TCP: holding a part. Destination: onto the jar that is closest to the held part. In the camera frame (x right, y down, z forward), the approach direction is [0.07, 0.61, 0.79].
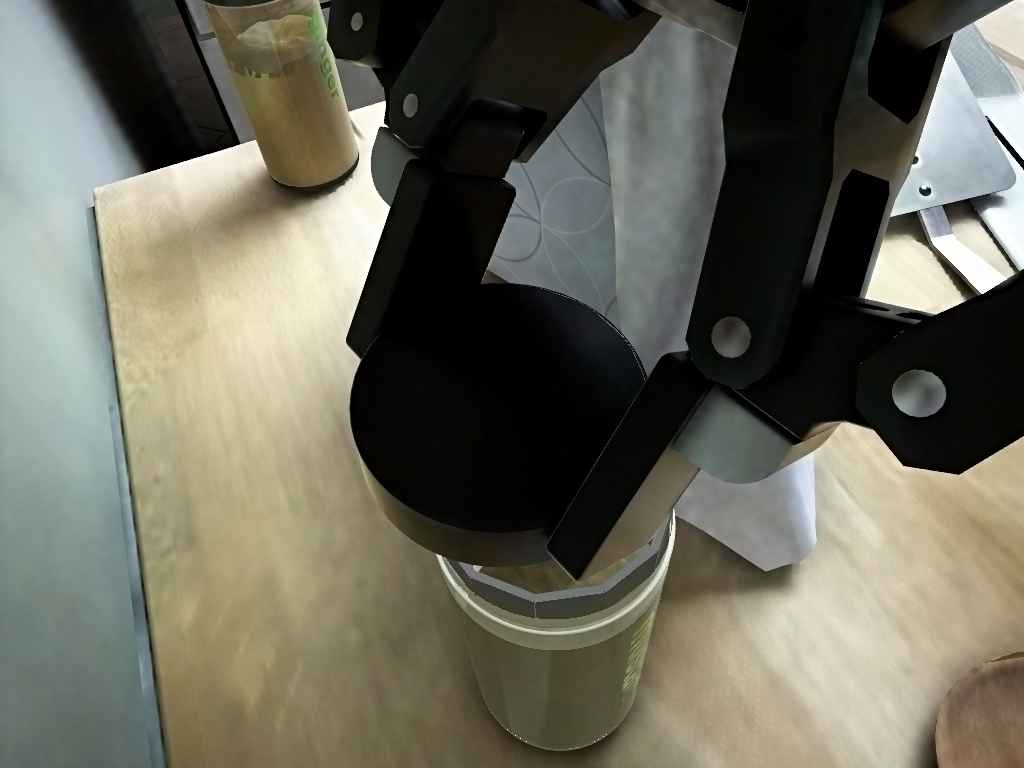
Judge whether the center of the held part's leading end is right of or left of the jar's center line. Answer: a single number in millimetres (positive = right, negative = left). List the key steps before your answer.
Lower end at [501, 433], jar at [550, 482]
Gap along the axis ≈ 6.3 mm
Pushed straight on, it lands at [504, 452]
Its miss has a component of 42.4 px left
Scale that way ≈ 5.46 px/mm
Offset = 42.4 / 5.46 = 7.8 mm
=> -7.8
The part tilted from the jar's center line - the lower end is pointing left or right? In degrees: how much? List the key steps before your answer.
Lower end at [501, 433]
10 mm back along its center line: [500, 401]
If it were straight, that would be at [496, 400]
The difference has a component of 3.2 px right
At about 5.94 px/mm, that's 3.2 / 5.94 = 0.5 mm
Its back end leans asin(0.5 / 10) = 3° that way, so its lower end points left
=> left, 3°
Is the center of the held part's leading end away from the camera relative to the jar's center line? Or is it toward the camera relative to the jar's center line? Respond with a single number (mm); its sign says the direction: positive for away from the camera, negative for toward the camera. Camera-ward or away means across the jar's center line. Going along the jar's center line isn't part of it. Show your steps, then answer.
Lower end at [501, 433], jar at [550, 482]
Gap along the axis ≈ 6.3 mm
Pushed straight on, it lands at [504, 452]
Its miss has a component of 34.4 px away from the camera
Scale that way ≈ 4.71 px/mm
Offset = 34.4 / 4.71 = 7.3 mm
=> 7.3
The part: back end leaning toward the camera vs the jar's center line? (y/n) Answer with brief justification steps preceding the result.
Lower end at [501, 433]
10 mm back along its center line: [500, 401]
If it were straight, that would be at [496, 400]
The difference has a component of 1.7 px toward the camera
At about 4.78 px/mm, that's 1.7 / 4.78 = 0.4 mm
Its back end leans asin(0.4 / 10) = 2° that way, so its lower end points away from the camera
=> yes
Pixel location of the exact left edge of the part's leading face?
[359, 443]
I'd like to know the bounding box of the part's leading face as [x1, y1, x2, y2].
[360, 326, 643, 567]
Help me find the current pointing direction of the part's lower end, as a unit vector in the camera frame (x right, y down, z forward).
[0.01, 0.59, 0.81]
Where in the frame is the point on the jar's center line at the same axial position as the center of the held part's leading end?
[549, 463]
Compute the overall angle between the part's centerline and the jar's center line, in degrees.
4°
